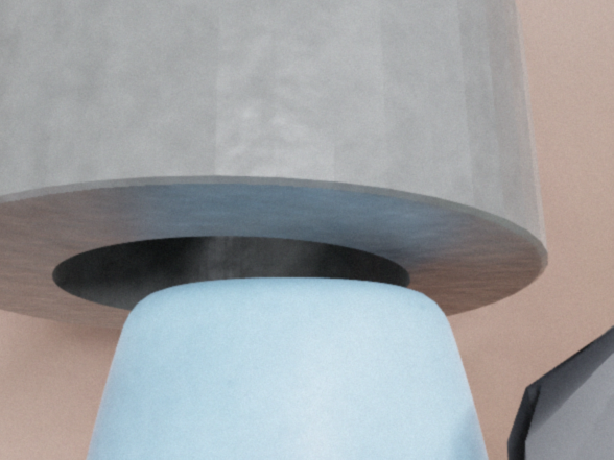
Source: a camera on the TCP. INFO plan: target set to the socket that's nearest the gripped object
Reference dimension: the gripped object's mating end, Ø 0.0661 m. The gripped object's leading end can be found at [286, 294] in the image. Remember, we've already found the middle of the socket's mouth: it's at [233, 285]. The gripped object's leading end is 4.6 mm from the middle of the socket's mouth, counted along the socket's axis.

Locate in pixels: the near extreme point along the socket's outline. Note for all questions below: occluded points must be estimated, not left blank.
[227, 235]
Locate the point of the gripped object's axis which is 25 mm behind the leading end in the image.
[286, 443]
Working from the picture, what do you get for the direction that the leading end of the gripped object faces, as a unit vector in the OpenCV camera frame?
[0.00, -0.97, 0.24]
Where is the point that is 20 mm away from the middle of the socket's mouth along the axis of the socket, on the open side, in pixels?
[231, 392]
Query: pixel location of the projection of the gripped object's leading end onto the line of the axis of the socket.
[232, 309]
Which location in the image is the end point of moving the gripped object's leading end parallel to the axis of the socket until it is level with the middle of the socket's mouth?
[286, 268]
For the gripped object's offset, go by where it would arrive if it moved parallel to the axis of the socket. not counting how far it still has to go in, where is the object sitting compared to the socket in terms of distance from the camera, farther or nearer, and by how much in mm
nearer, 13.4 mm
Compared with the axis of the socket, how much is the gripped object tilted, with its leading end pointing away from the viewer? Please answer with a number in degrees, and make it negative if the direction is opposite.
-4.9
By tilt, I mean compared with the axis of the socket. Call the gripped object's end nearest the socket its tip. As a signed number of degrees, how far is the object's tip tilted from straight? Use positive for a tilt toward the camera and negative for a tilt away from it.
+4.9°
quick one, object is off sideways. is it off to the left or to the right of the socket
to the right
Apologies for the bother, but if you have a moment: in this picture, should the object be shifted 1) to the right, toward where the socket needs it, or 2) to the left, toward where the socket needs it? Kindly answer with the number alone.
2
